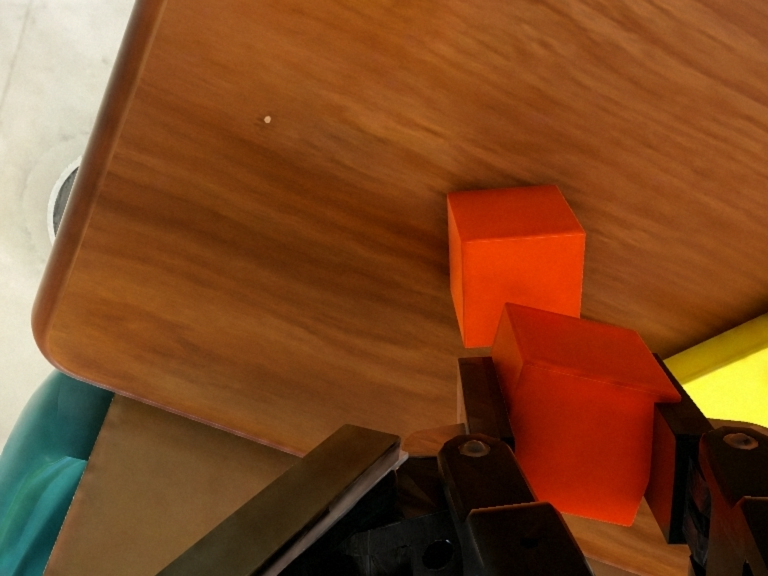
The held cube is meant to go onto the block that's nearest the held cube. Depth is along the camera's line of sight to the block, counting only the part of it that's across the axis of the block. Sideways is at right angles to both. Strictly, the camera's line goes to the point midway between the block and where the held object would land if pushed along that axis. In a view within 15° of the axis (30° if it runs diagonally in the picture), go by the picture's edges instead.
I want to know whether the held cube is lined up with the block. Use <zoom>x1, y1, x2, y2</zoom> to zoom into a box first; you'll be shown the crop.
<zoom>280, 116, 740, 576</zoom>
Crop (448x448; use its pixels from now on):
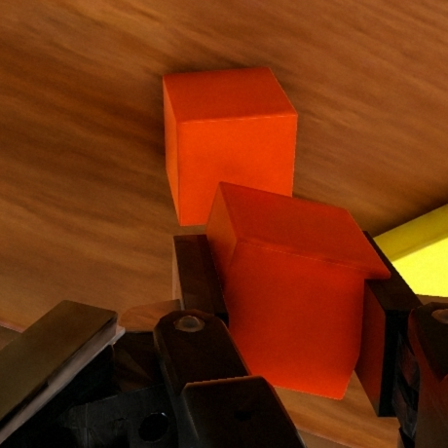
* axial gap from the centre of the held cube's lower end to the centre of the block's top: 22.8 mm
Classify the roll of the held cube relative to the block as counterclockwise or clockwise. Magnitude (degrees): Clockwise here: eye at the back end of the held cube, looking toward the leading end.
clockwise, 17°
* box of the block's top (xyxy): [176, 112, 298, 227]
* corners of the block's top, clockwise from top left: [176, 121], [298, 112], [292, 218], [178, 227]
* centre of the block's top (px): [236, 172]
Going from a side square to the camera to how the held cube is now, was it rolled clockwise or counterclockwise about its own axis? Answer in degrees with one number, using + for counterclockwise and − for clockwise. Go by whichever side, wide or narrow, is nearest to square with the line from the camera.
-35
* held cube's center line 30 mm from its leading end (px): [291, 322]
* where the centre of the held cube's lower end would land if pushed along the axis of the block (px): [244, 199]
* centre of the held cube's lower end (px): [264, 252]
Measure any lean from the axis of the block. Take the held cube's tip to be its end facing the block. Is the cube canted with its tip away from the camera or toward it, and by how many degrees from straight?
Tip away from the camera, 10°
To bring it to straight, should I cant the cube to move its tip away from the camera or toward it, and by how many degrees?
Tip toward the camera, 10°
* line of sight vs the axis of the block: 32°
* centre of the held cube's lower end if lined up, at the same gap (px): [256, 223]
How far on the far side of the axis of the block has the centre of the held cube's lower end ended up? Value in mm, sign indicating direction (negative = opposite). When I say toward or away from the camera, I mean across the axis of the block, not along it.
8.2
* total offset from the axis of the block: 8.2 mm
